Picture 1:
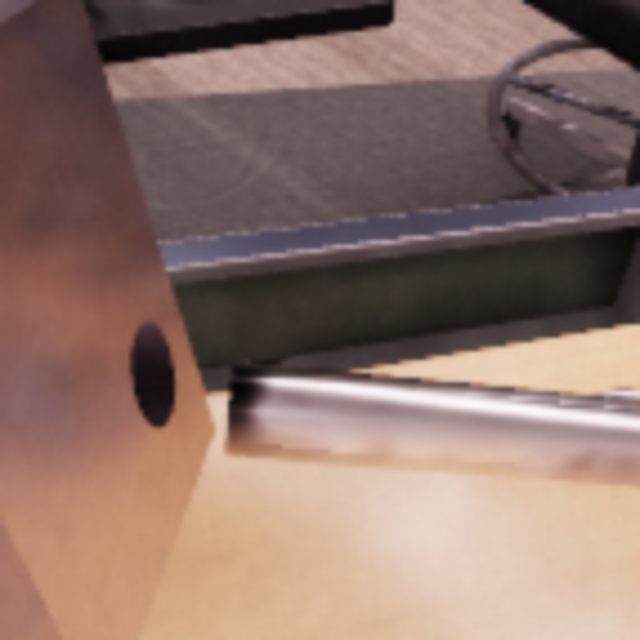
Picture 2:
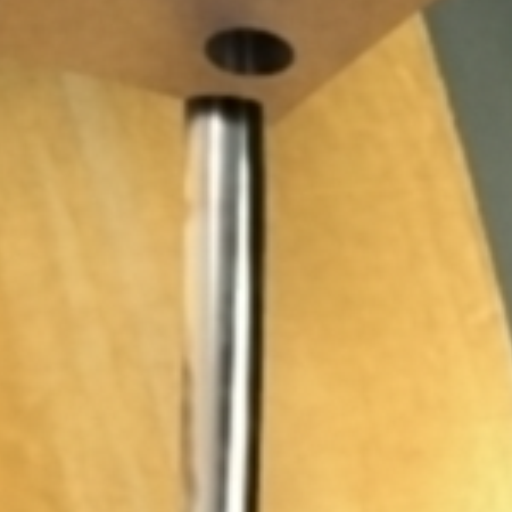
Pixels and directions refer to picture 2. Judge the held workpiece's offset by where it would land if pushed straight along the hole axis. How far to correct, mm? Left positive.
-2.6 mm

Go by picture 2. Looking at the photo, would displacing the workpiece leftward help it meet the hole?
No

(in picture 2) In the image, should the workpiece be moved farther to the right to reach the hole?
Yes

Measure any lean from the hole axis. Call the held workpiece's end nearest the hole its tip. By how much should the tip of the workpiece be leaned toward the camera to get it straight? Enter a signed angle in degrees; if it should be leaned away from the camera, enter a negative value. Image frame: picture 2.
-18.9°

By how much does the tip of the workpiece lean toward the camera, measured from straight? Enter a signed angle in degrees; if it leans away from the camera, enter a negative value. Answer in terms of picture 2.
18.9°

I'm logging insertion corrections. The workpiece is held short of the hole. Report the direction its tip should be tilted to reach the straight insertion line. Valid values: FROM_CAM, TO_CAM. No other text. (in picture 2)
FROM_CAM

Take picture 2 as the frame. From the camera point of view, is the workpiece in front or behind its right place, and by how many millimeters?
Behind, 1.9 mm
